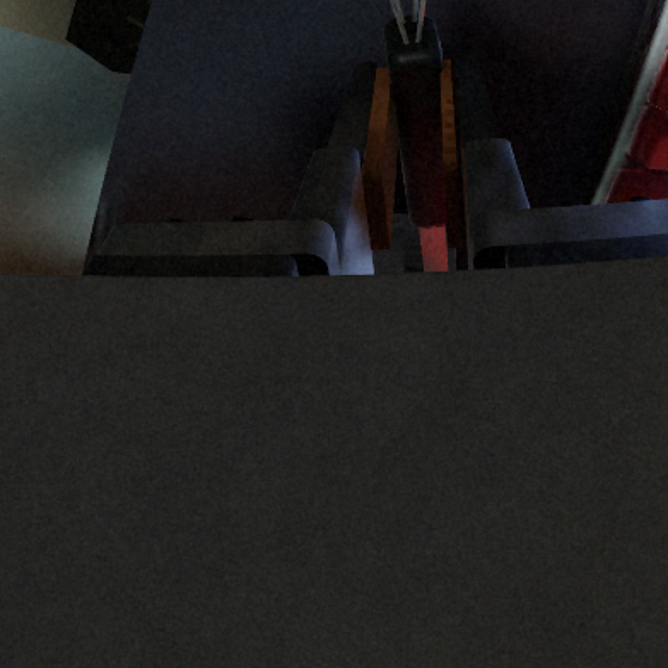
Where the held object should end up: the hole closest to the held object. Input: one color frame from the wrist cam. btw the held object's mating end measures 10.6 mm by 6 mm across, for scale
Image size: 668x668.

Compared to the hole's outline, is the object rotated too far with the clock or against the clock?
against

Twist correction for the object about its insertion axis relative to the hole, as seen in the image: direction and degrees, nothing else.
clockwise 5°

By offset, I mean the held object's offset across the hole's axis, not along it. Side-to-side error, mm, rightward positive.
3.7 mm

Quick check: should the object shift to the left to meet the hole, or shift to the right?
It should shift to the left.

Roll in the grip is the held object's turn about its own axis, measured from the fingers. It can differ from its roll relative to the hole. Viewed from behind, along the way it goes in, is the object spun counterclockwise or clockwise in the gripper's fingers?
counterclockwise

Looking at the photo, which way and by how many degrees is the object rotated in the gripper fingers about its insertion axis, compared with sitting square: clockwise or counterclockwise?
counterclockwise, 6°

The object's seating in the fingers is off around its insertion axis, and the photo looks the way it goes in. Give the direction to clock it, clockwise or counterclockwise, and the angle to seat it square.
clockwise, 6°

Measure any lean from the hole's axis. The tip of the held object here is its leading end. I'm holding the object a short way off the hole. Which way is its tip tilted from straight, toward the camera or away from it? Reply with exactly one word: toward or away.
away

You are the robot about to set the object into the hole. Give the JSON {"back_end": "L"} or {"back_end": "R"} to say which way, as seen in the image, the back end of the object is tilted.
{"back_end": "L"}

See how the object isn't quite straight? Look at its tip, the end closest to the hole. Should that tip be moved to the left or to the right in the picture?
Left
